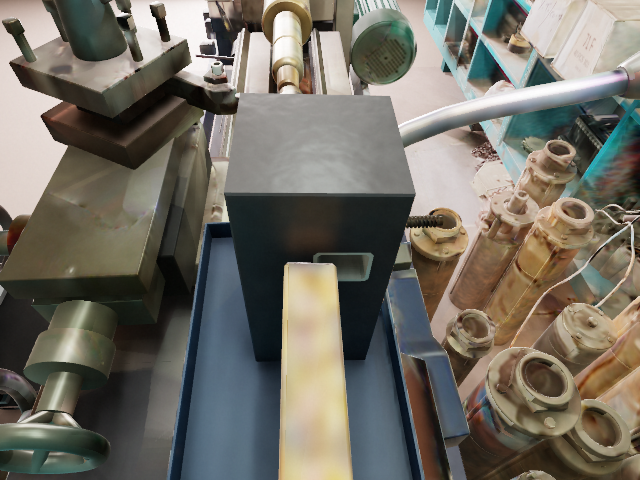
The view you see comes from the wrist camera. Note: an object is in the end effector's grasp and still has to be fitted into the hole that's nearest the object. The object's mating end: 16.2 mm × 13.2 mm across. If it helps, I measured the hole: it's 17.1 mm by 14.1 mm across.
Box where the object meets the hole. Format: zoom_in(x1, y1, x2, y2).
zoom_in(230, 180, 530, 480)
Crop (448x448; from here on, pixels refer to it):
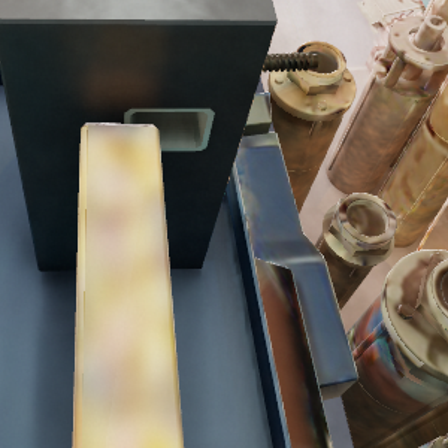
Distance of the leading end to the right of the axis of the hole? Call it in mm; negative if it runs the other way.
-11
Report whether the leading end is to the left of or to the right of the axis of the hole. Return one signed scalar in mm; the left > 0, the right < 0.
11
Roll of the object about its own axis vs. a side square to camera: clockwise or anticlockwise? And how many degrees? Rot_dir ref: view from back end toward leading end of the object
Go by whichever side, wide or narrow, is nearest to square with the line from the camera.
Clockwise, 5°
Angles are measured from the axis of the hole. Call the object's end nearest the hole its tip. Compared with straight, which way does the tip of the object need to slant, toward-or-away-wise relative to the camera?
Away from the camera
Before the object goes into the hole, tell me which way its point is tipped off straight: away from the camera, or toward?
Toward
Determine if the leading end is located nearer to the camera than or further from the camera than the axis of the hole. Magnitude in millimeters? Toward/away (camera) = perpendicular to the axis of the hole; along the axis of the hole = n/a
Nearer, 9 mm
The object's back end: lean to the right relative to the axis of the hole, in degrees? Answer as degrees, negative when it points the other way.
-1
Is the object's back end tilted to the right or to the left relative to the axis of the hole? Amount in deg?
Left, 1°
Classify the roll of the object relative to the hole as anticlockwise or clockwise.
Clockwise
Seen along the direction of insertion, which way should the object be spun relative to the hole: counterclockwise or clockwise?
It should be spun counterclockwise.
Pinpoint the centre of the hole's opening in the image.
(167, 130)
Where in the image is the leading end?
(118, 136)
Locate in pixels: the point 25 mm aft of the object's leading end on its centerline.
(120, 254)
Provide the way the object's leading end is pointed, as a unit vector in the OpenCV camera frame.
[-0.03, -0.84, 0.54]
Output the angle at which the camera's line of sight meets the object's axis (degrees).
61°
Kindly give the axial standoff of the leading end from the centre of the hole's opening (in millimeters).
7 mm
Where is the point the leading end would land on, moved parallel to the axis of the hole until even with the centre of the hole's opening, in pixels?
(117, 109)
